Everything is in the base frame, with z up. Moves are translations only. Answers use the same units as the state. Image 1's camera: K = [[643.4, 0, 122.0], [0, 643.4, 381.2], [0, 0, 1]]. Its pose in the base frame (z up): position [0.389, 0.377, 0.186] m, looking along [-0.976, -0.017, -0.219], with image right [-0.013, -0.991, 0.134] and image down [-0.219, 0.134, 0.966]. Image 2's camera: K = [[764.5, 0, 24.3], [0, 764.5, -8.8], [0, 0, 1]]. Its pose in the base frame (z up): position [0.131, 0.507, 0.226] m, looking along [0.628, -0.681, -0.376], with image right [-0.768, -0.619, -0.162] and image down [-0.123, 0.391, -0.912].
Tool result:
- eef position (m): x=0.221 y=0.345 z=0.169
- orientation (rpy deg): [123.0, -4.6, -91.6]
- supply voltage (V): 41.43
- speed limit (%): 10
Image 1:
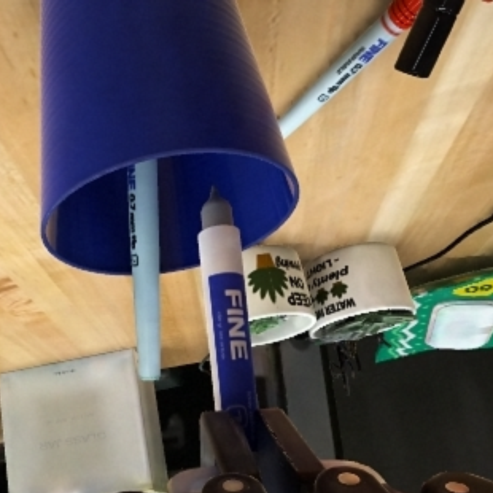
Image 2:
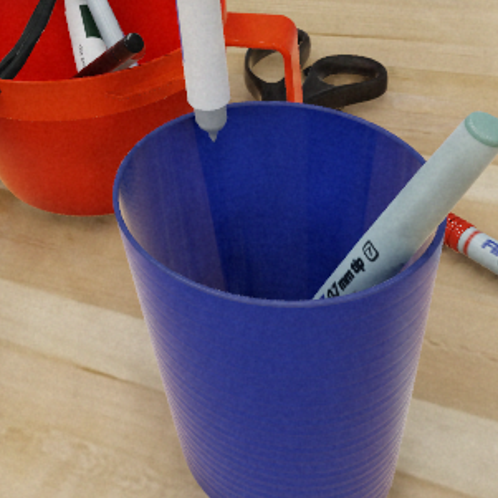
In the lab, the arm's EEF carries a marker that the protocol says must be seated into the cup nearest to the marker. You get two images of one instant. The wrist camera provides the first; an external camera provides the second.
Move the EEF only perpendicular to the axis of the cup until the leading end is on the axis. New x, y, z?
x=0.200 y=0.357 z=0.169
